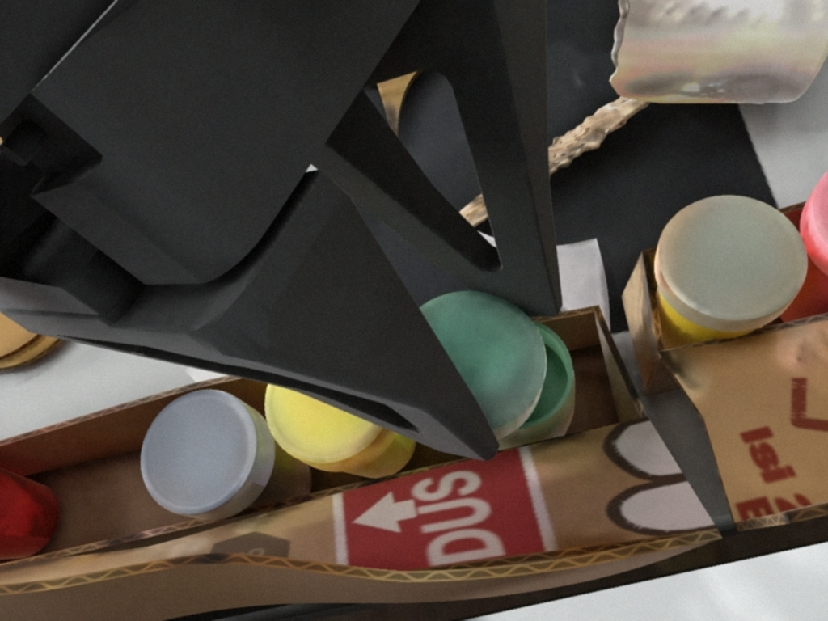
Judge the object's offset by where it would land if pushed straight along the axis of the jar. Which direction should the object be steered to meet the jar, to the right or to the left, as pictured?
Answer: It should be steered to the right.
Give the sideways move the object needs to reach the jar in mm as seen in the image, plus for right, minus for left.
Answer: +9.3 mm
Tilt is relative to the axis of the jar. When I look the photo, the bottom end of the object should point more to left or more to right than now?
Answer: right
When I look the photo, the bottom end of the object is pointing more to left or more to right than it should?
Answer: left
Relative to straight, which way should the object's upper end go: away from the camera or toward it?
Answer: Its upper end should go toward the camera.
